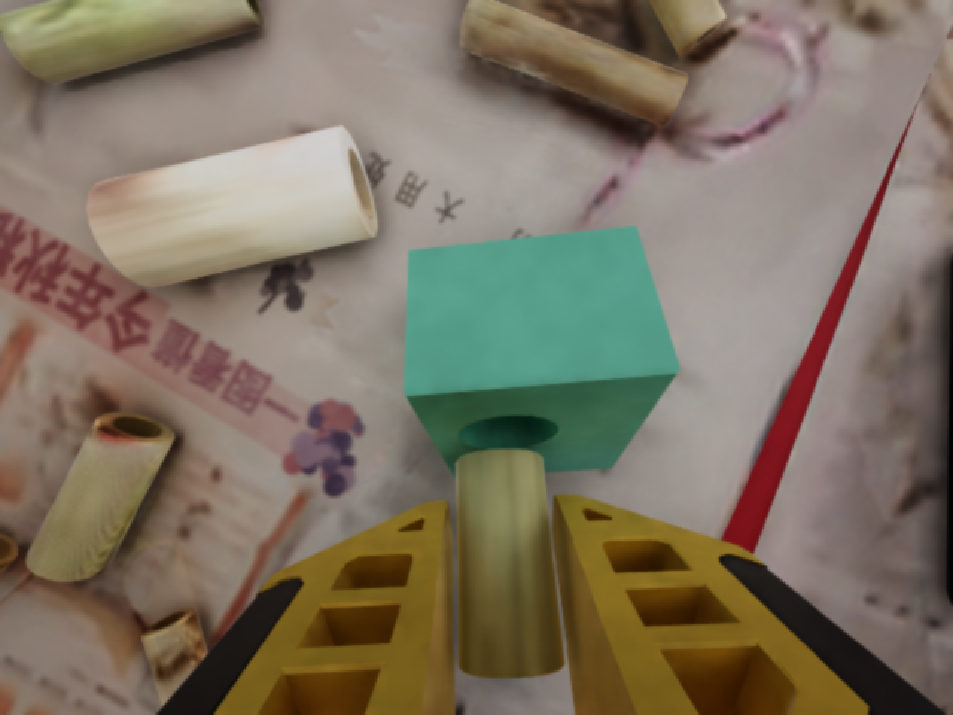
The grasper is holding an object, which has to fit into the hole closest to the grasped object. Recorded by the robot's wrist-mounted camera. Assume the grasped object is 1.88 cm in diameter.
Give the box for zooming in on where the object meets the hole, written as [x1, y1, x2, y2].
[350, 335, 730, 715]
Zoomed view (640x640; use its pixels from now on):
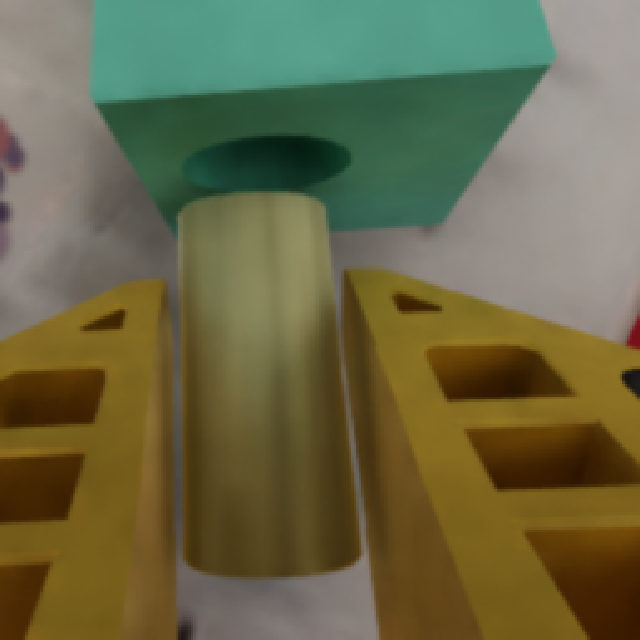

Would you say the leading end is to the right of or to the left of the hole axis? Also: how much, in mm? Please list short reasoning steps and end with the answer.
Leading end at (251, 208), hole at (266, 166)
Gap along the axis ≈ 1.8 mm
Pushed straight in, it lands at (250, 195)
Its miss has a component of 18.0 px to the left
Scale that way ≈ 8.11 px/mm
Offset = 18.0 / 8.11 = 2.2 mm
=> 2.2 mm left

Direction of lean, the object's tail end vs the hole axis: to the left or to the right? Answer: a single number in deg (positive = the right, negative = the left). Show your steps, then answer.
Leading end at (251, 208)
30 mm back along its center line: (268, 479)
If it were straight, that would be at (271, 479)
The difference has a component of 3.2 px to the left
At about 9.1 px/mm, that's 3.2 / 9.1 = 0.4 mm
Its tail end leans asin(0.4 / 30) = 1° that way, so its leading end points to the right
=> -1

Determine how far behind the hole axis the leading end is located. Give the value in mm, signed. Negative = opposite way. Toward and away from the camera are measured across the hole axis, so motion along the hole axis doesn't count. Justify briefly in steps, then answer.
Leading end at (251, 208), hole at (266, 166)
Gap along the axis ≈ 1.8 mm
Pushed straight in, it lands at (250, 195)
Its miss has a component of 27.6 px away from the viewer
Scale that way ≈ 2.5 px/mm
Offset = 27.6 / 2.5 = 11.0 mm
=> +11.0
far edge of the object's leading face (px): (253, 225)
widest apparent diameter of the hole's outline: 172 px
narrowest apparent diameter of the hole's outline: 56 px
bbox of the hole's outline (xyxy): [180, 134, 352, 192]
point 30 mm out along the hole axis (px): (291, 462)
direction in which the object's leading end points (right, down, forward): [-0.04, -0.89, 0.45]
